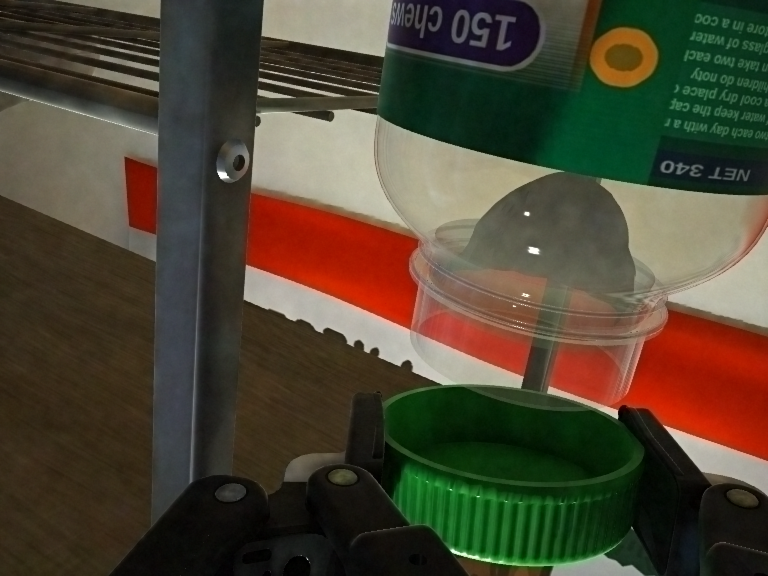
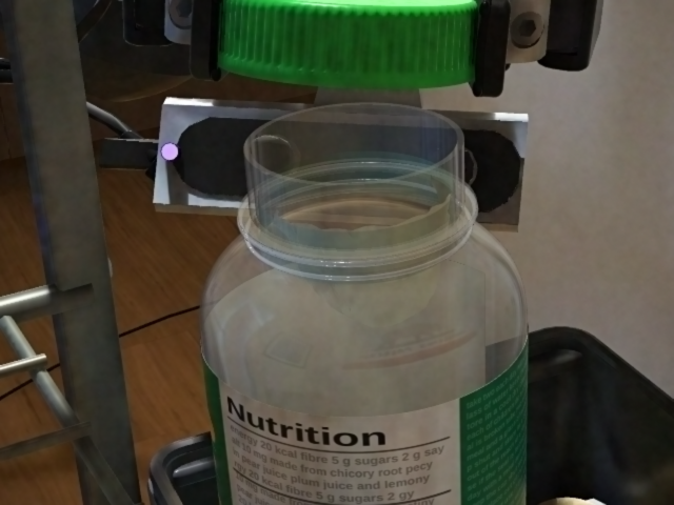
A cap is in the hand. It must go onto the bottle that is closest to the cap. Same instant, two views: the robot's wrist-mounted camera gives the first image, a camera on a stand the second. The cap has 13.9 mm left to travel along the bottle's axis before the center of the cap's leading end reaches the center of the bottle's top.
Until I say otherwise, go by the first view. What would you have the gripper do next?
Tilt the cap's rear end 8 deg to the left and 10 deg away from the viewer, pivoting on its leading end. Move the cap 9.4 mm away from the viewer. Then push it straight on.
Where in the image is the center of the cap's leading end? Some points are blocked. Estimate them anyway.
(504, 426)
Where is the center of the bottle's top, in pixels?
(517, 352)
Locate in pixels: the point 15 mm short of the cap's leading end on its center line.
(498, 488)
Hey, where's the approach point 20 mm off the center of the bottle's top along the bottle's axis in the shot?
(499, 427)
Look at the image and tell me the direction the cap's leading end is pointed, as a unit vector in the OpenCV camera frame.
[0.06, -0.98, -0.18]
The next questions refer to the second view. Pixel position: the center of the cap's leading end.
(346, 68)
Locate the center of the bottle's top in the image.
(353, 139)
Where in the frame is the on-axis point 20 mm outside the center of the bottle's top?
(349, 55)
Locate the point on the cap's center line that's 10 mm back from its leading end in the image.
(348, 23)
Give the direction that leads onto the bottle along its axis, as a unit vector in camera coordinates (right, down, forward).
[0.05, 0.89, 0.46]
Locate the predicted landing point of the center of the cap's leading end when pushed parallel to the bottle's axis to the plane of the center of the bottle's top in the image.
(348, 124)
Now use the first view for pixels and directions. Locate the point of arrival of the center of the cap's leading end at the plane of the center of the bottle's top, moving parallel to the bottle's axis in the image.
(518, 371)
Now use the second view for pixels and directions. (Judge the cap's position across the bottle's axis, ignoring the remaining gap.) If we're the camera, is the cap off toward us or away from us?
away from us
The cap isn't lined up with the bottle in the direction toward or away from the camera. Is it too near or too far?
Too far
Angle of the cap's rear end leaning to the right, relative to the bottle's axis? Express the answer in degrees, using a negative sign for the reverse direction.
6
